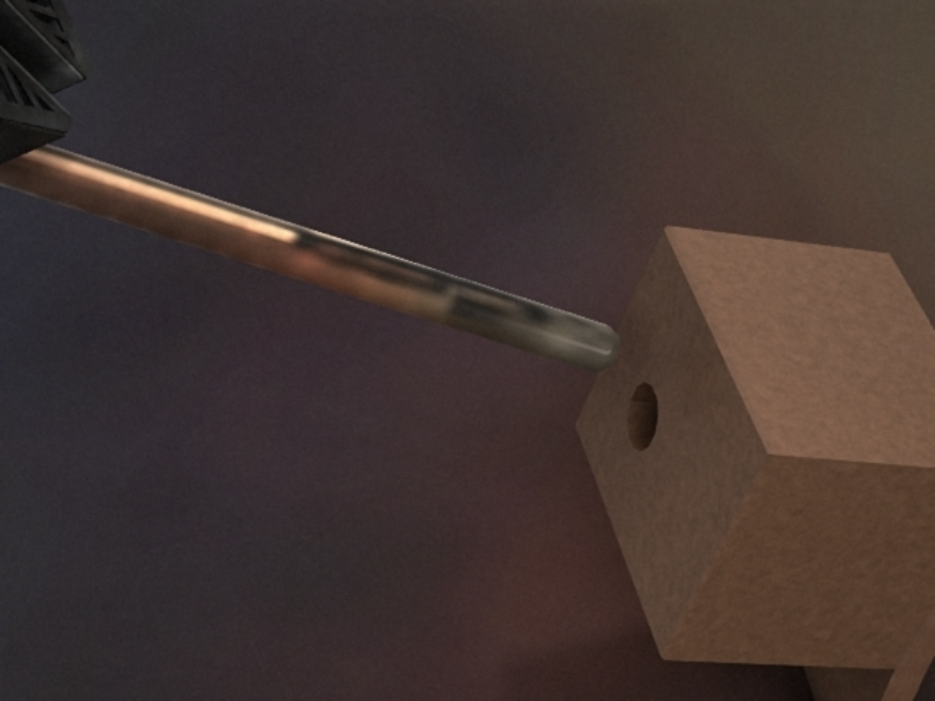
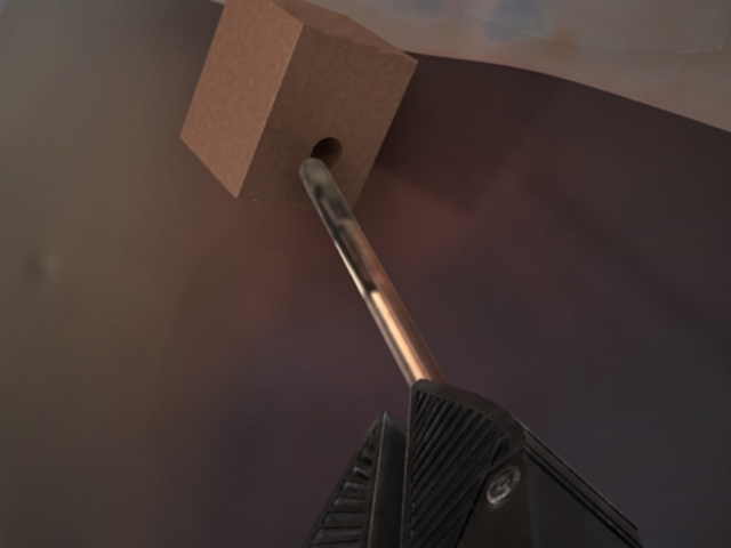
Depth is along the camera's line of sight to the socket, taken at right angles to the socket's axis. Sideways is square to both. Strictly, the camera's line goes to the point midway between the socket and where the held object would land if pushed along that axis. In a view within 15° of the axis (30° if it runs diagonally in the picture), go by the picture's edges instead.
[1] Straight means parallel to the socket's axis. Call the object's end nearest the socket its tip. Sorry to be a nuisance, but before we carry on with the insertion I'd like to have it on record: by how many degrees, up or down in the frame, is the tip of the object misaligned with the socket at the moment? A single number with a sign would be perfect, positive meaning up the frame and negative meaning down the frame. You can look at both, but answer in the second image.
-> +13°
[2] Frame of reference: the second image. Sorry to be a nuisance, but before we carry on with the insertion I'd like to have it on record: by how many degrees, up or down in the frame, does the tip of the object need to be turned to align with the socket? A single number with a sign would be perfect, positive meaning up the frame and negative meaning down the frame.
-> -13°
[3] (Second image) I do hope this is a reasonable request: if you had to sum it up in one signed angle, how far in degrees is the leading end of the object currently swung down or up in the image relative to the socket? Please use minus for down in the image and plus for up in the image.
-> +13°
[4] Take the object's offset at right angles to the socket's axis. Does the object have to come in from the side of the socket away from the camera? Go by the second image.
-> No
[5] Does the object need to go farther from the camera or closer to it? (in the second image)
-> Farther from the camera, by 10.1 mm.
